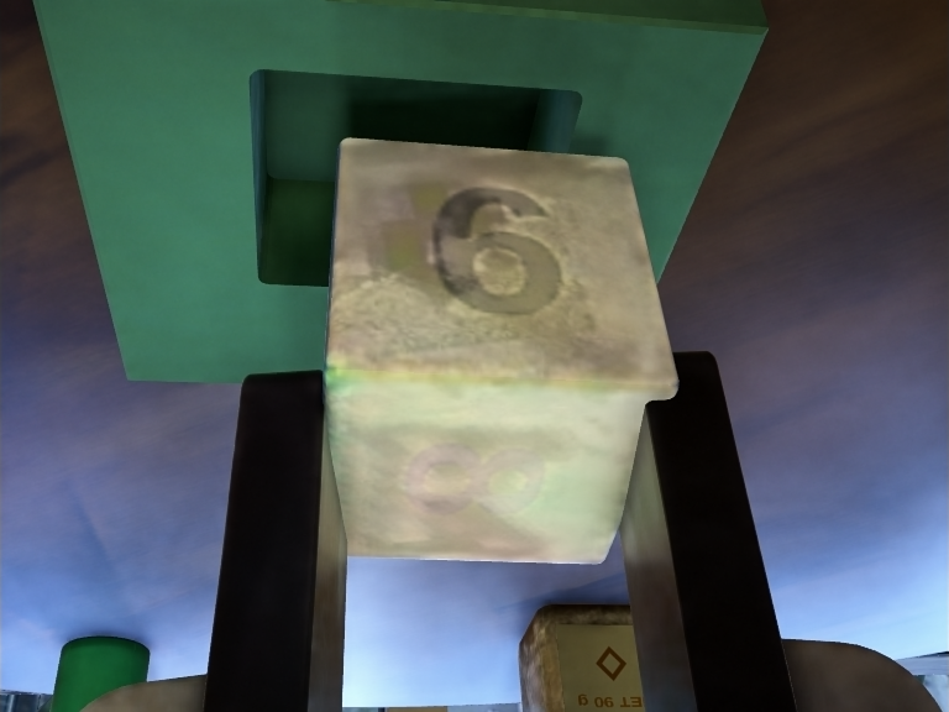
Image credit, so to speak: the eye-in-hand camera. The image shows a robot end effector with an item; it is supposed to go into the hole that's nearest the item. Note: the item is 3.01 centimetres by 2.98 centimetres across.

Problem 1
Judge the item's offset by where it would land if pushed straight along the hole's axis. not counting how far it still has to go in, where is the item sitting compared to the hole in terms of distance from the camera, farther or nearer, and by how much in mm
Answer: nearer, 1.0 mm
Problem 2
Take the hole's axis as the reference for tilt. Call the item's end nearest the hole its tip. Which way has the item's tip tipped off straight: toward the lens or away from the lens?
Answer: Away from the lens, by 7°.
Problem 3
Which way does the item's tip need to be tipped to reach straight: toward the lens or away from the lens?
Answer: Toward the lens, by 7°.
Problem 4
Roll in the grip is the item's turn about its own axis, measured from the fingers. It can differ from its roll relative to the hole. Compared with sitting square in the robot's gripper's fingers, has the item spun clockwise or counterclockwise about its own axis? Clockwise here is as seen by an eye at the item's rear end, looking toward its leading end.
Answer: clockwise
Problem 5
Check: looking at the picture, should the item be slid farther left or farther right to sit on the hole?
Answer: Farther left
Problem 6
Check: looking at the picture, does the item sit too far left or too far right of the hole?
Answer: Too far right
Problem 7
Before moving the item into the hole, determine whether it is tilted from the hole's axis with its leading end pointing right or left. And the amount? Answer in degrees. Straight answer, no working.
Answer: right, 1°
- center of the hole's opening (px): [406, 196]
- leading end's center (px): [468, 250]
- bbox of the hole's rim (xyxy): [246, 67, 584, 295]
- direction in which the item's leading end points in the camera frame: [-0.04, -0.75, 0.66]
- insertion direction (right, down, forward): [-0.05, -0.82, 0.57]
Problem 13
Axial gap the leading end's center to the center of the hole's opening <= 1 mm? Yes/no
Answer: no
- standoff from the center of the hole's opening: 9.4 mm
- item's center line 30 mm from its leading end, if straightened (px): [483, 490]
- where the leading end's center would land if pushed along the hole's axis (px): [464, 189]
